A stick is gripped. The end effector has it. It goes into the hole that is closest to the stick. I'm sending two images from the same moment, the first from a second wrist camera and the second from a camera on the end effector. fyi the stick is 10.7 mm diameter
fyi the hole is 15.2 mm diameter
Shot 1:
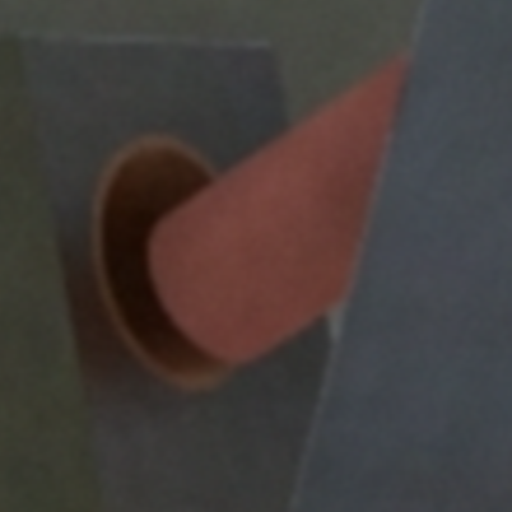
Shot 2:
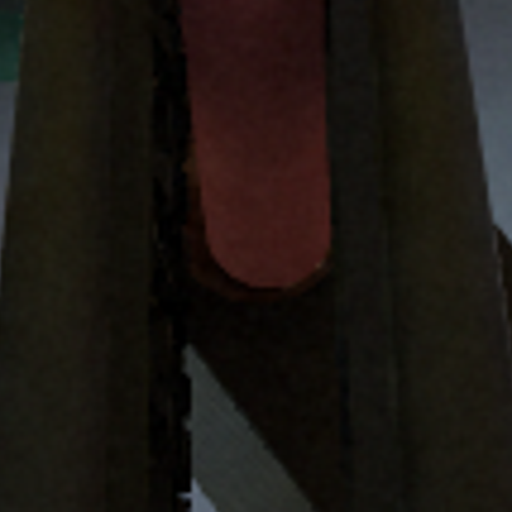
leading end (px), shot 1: (207, 288)
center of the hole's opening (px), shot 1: (177, 260)
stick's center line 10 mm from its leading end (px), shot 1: (315, 216)
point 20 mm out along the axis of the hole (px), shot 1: (425, 194)
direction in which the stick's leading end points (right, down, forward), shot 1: [-0.66, 0.54, 0.52]
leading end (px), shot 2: (269, 227)
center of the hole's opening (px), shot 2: (257, 202)
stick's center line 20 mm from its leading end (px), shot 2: (261, 126)
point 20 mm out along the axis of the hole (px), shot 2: (298, 149)
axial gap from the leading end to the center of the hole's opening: 2.9 mm
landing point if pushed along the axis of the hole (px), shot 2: (263, 233)
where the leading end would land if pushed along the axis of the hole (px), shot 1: (172, 297)
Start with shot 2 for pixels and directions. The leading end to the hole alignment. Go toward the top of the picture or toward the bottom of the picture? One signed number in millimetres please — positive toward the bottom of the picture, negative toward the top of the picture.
-2.7
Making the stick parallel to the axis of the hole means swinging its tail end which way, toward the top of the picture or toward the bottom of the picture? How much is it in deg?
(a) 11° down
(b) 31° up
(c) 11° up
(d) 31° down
a
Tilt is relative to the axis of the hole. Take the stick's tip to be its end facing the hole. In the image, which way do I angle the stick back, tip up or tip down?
Tip up
